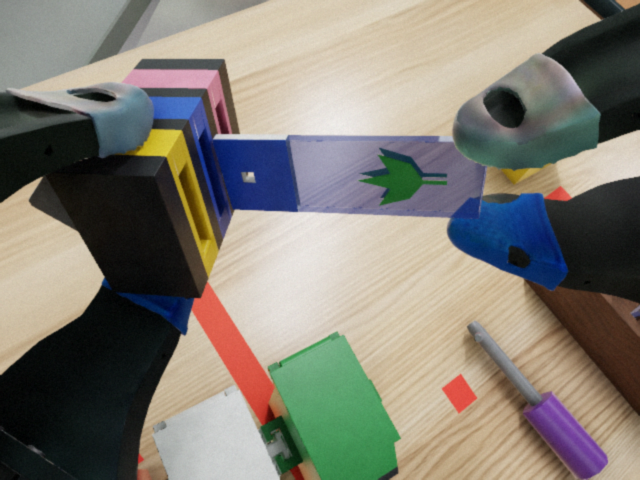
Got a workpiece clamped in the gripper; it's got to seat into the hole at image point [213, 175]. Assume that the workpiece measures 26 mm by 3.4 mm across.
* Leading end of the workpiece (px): (224, 173)
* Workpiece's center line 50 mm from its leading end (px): (388, 177)
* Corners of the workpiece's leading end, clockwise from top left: (215, 133), (235, 203), (232, 210), (211, 139)
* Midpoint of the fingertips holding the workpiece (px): (429, 188)
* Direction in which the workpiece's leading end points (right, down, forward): [-0.98, -0.05, 0.21]
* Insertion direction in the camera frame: [-0.99, -0.05, 0.14]
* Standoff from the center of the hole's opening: 1 mm
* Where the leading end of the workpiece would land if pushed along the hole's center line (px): (219, 173)

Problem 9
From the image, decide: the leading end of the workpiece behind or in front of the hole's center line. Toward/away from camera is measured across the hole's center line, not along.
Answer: Behind

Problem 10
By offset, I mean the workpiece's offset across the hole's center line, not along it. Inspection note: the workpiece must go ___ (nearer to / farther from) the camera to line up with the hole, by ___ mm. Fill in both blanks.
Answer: Nearer to, 6 mm

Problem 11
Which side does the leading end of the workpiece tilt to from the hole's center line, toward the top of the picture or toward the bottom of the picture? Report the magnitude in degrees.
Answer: 0 degrees

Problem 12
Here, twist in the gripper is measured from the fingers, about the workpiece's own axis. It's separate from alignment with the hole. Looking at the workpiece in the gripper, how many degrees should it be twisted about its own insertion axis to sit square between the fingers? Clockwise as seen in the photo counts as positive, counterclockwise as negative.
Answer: -7°

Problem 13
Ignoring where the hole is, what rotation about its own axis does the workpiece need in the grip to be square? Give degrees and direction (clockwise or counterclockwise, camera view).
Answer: 7° counterclockwise

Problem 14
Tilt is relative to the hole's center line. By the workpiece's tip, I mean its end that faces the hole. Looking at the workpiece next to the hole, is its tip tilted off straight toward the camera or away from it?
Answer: Its tip is tilted off away from the camera.

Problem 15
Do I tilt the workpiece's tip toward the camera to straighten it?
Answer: Yes.
